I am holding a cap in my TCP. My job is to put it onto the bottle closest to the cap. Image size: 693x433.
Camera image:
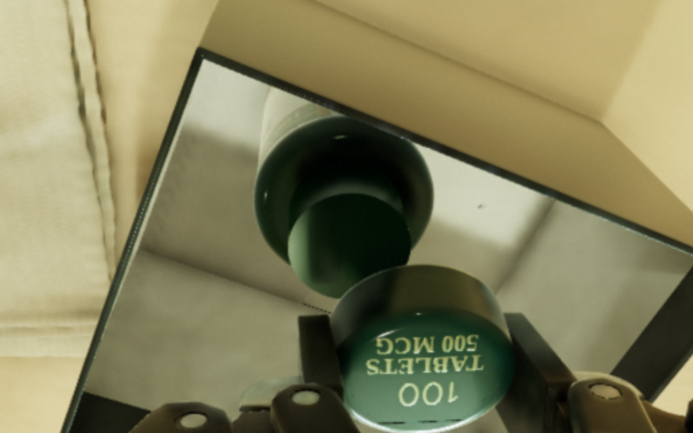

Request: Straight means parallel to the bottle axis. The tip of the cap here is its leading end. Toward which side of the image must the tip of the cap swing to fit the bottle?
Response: Left

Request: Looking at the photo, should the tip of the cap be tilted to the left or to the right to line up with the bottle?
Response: To the left.

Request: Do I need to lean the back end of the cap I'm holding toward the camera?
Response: Yes.

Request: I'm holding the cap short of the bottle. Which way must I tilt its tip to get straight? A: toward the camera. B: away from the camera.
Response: B

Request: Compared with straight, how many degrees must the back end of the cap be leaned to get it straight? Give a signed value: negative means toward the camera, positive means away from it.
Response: -9.0°

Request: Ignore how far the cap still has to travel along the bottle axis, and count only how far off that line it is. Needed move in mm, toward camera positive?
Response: 9.6 mm

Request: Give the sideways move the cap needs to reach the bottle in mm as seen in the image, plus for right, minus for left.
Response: -11.8 mm

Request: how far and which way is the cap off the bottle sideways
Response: 11.8 mm right
